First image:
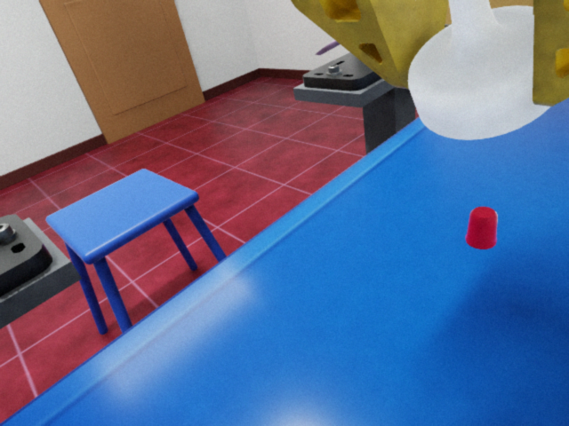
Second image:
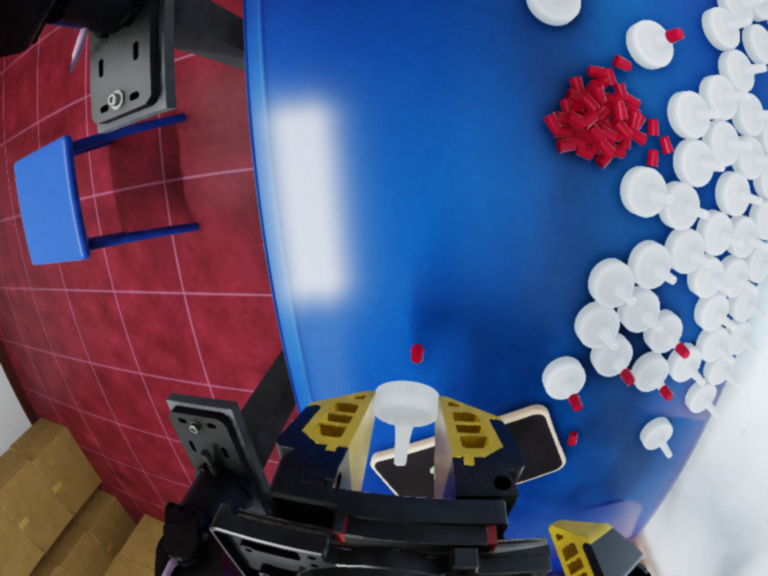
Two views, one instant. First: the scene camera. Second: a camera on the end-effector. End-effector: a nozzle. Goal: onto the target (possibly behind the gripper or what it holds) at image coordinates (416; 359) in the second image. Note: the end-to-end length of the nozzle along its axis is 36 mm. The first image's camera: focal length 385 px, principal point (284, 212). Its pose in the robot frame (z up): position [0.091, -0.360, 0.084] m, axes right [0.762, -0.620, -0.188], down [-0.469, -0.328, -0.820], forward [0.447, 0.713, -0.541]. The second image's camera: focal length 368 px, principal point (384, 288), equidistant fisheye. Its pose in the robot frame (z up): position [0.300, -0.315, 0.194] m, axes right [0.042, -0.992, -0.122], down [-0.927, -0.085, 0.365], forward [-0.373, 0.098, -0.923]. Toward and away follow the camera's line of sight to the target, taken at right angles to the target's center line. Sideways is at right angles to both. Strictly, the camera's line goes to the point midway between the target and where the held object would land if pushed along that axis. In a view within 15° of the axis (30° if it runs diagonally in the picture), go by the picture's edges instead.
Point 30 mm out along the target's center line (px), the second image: (414, 390)
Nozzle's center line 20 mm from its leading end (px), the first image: (471, 17)
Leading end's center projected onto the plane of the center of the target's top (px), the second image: (411, 358)
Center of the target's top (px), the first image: (484, 212)
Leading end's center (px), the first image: (485, 89)
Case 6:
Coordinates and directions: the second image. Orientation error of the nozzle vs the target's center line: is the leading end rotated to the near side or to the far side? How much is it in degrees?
Near side, 26°
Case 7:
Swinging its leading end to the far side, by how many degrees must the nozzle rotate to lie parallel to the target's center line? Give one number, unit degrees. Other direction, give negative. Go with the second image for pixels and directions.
26
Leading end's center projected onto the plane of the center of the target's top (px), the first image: (473, 208)
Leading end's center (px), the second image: (407, 395)
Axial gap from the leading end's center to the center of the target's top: 35.1 mm
